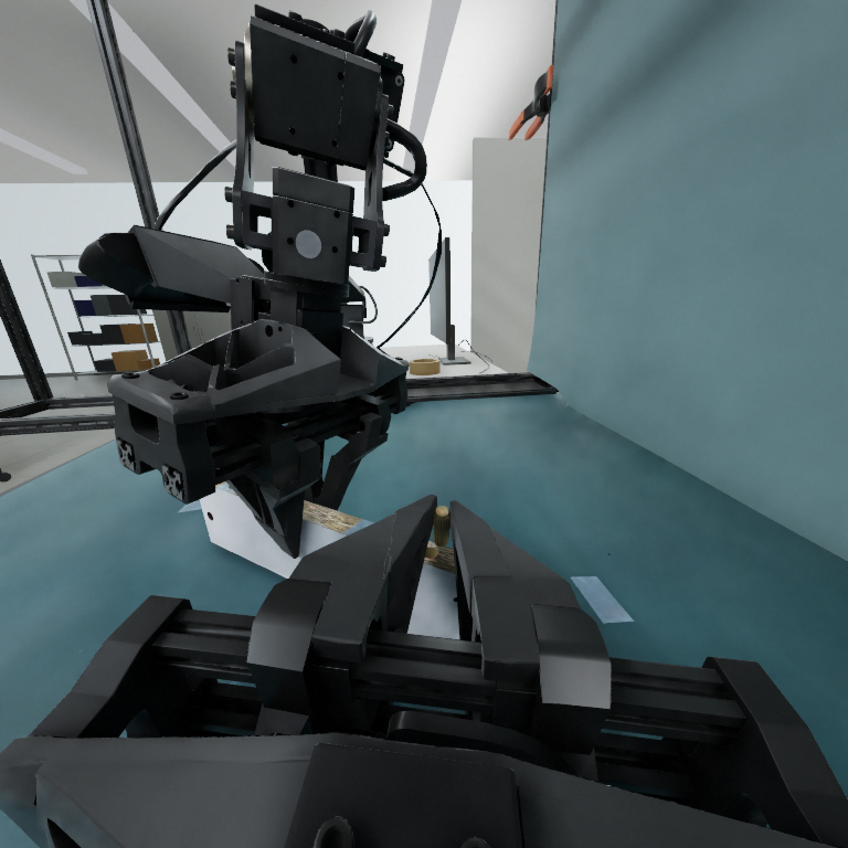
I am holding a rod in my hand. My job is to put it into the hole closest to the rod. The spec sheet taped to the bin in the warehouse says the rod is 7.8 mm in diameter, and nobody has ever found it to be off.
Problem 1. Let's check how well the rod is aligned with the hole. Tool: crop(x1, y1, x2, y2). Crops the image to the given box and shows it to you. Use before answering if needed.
crop(380, 460, 500, 580)
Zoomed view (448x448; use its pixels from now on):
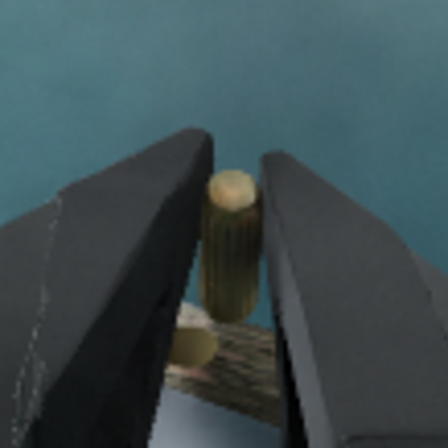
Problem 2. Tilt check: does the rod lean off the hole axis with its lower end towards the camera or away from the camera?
Away
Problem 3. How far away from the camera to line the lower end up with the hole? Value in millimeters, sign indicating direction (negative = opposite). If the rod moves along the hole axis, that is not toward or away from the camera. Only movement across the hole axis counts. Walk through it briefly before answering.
Lower end at (227, 305), hole at (186, 346)
Gap along the axis ≈ 3.8 mm
Pushed straight in, it lands at (228, 329)
Its miss has a component of 16.0 px away from the camera
Scale that way ≈ 5.08 px/mm
Offset = 16.0 / 5.08 = 3.1 mm
Answer: -3.1
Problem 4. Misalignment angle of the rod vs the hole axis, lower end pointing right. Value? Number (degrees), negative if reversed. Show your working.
Lower end at (227, 305)
20 mm back along its center line: (231, 212)
If it were straight, that would be at (225, 173)
The difference has a component of 4.7 px right
At about 7.99 px/mm, that's 4.7 / 7.99 = 0.6 mm
Its tail end leans asin(0.6 / 20) = 2° that way, so its lower end points left
Answer: -2
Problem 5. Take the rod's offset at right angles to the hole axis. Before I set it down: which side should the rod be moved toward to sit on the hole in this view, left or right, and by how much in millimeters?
Left, 5.6 millimeters
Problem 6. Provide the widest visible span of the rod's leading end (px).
54
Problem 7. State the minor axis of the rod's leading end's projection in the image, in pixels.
48
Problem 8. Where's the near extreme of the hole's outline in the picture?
(187, 368)
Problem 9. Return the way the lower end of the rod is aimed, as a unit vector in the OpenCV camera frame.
[0.01, 0.78, 0.62]
